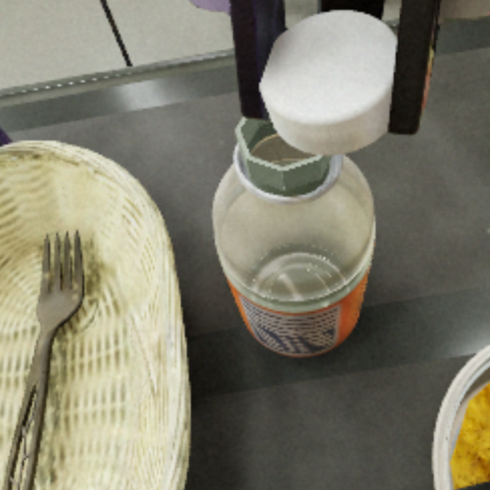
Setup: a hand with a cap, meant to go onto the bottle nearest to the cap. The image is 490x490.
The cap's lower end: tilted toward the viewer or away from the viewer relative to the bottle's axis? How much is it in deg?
4 degrees away
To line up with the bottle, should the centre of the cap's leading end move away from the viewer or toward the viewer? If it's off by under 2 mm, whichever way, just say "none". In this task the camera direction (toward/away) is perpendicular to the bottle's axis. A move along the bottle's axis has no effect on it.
none
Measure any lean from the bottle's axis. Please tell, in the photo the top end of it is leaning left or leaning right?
left
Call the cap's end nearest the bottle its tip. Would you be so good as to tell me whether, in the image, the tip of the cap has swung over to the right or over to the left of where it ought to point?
It has swung 10° over to the right.
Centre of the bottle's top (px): [285, 128]
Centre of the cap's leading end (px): [334, 99]
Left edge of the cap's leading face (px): [270, 108]
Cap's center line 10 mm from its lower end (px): [329, 73]
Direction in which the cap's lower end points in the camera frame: [0.29, 0.41, 0.86]
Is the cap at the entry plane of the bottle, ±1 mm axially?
No
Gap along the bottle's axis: 12.8 mm
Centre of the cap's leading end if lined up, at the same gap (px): [283, 98]
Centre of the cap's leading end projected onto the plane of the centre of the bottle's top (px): [332, 130]
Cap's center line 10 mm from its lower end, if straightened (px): [336, 70]
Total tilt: 11 degrees
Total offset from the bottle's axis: 13.3 mm
